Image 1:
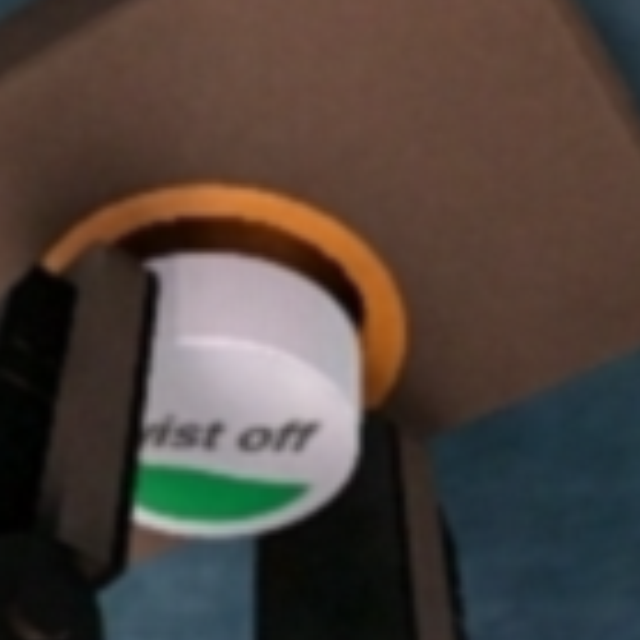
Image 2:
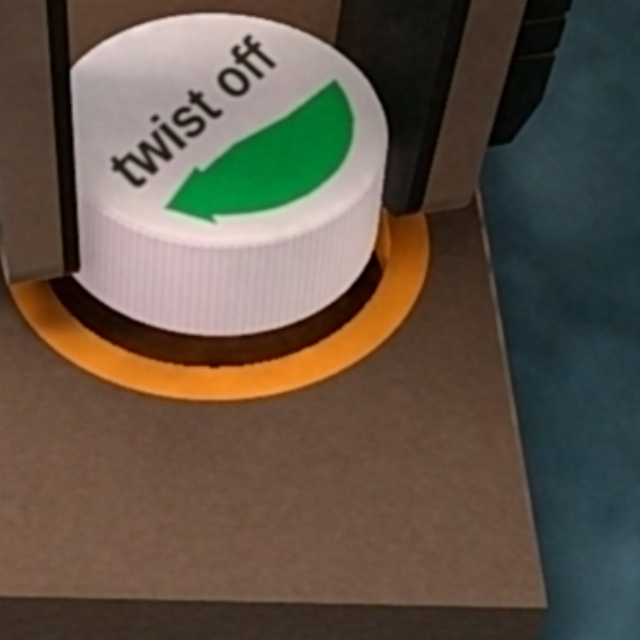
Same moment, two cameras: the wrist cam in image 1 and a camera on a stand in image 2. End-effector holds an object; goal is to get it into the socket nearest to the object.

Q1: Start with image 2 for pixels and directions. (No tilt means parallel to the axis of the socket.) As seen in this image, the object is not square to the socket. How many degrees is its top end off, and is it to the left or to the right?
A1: 3 degrees, to the right
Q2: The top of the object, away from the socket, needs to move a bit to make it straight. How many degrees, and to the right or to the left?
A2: 3° to the left
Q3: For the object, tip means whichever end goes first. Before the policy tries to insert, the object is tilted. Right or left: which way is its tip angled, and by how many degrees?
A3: Left, 3 degrees
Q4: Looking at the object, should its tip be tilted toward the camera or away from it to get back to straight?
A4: toward
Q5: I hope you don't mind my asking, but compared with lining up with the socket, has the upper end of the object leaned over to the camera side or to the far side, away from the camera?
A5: Camera side
